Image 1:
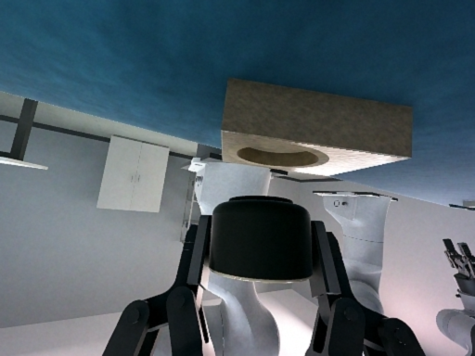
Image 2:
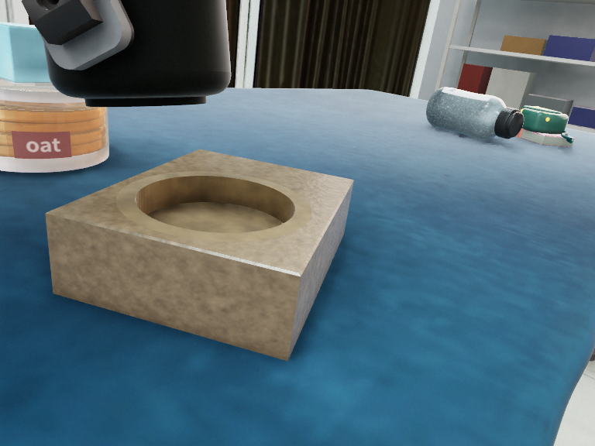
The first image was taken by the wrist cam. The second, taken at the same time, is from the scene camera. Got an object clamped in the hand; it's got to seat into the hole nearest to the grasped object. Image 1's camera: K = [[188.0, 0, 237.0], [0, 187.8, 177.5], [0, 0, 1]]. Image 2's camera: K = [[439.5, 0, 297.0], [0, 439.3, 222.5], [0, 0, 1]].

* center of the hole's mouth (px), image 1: (275, 158)
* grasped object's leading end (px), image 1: (260, 201)
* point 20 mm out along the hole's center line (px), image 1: (273, 183)
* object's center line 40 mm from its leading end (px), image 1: (258, 270)
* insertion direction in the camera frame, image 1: [0.12, -0.99, 0.11]
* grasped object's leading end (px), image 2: (148, 104)
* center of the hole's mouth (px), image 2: (218, 200)
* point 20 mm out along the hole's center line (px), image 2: (221, 150)
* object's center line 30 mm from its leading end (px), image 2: (138, 10)
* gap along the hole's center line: 34.8 mm
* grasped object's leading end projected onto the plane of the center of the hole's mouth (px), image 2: (148, 197)
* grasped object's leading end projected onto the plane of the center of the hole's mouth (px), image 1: (266, 148)
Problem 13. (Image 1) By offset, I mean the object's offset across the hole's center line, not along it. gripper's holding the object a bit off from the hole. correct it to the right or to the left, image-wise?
to the right
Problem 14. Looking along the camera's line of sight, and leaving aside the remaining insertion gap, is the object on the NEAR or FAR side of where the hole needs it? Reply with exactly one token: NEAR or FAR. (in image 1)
NEAR
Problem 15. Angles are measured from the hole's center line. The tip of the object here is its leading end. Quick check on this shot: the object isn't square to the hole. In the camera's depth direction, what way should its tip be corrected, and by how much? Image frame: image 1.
Toward the camera, 9°
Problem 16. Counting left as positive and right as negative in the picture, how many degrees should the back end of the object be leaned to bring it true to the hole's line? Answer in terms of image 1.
5°
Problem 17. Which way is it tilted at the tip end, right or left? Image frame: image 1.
left
